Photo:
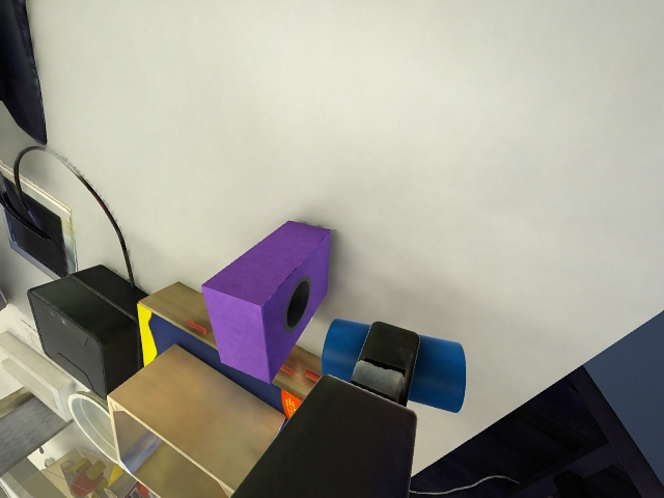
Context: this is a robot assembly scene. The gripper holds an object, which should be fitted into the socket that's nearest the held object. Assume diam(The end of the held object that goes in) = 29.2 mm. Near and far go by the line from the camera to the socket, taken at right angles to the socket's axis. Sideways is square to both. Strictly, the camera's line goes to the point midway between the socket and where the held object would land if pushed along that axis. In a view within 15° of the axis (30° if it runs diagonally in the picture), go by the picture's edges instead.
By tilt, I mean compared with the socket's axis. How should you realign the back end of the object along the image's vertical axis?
Tilt it down

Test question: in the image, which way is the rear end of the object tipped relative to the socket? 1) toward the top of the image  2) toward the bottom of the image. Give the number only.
1

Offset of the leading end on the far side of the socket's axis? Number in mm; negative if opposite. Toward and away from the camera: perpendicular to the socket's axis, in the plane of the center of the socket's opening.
-25

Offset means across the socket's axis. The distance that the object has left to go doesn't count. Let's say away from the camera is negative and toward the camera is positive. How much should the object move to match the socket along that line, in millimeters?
-25 mm

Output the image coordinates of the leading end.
(330, 346)

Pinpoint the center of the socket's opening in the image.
(299, 303)

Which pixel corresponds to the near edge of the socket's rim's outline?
(290, 299)

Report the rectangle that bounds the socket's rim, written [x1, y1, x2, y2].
[286, 280, 309, 327]

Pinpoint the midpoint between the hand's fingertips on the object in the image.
(395, 352)

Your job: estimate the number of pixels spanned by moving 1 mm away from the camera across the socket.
0.5

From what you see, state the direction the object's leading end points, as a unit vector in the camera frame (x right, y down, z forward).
[-0.95, -0.12, 0.28]

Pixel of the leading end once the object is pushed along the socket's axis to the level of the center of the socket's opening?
(274, 325)

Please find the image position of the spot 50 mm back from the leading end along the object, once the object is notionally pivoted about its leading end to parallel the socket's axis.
(431, 383)
